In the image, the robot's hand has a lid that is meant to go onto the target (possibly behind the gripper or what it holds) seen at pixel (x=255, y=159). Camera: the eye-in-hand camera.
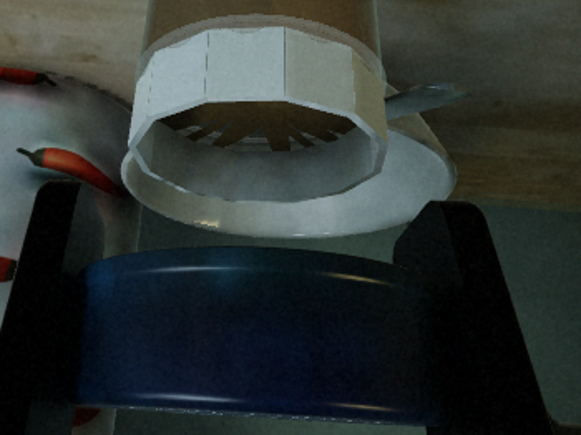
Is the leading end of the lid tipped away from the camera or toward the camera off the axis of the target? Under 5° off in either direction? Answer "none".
none
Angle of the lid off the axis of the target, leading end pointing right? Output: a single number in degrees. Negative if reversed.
-1
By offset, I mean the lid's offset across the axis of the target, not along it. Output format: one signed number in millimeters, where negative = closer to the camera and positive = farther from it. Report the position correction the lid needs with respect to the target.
6.3
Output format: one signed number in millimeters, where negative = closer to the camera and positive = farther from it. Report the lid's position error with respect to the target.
-6.3
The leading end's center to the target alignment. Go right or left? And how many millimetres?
right, 0.2 mm
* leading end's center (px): (251, 292)
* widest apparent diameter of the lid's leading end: 362 px
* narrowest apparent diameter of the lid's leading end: 74 px
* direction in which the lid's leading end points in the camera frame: [0.05, -0.88, 0.48]
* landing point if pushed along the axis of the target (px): (255, 144)
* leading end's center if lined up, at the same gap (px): (252, 301)
